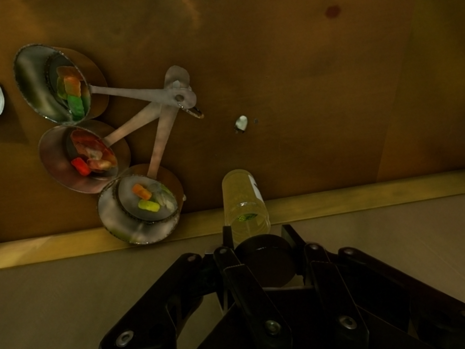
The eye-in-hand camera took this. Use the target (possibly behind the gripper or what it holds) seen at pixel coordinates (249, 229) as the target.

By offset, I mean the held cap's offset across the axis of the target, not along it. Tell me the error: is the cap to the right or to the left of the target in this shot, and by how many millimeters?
To the right, 4.2 millimeters
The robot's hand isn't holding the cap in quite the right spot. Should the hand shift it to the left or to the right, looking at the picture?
It should shift it to the left.
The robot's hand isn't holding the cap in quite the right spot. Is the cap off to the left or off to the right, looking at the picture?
It's off to the right.
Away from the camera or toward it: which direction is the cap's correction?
Away from the camera.
